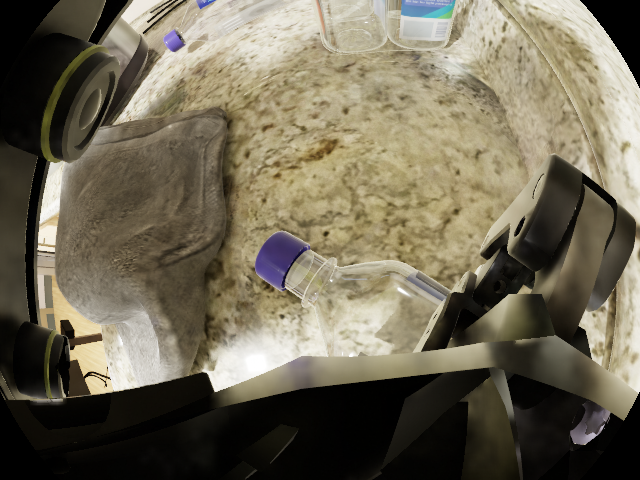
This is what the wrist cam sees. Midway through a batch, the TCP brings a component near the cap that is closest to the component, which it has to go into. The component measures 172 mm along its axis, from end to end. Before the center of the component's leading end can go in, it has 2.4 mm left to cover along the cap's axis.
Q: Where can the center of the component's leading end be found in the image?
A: (299, 269)
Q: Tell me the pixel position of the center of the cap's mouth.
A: (295, 268)
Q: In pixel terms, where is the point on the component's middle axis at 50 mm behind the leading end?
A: (376, 318)
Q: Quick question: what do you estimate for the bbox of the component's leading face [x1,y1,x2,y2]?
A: [284, 249, 312, 288]
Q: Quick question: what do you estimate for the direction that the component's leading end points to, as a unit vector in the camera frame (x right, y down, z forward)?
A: [-0.82, -0.48, 0.32]
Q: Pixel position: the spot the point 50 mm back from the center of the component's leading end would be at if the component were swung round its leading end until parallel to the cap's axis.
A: (377, 315)
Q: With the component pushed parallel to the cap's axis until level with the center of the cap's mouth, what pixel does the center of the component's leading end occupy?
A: (295, 267)
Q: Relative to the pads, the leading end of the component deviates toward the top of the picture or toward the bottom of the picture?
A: down
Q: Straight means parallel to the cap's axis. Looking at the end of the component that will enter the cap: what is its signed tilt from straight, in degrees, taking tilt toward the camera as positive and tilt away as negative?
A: -6.5°
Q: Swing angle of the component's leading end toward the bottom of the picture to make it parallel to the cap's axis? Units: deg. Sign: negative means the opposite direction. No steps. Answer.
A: 2.1
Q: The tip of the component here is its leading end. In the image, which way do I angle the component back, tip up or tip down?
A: Tip down
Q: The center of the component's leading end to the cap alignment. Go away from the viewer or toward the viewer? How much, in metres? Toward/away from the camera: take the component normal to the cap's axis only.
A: Hard to tell from this view: probably between 0.002 m toward and 0.009 m away. A closer look or another angle would help.
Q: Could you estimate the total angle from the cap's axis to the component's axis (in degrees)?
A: 6.8°
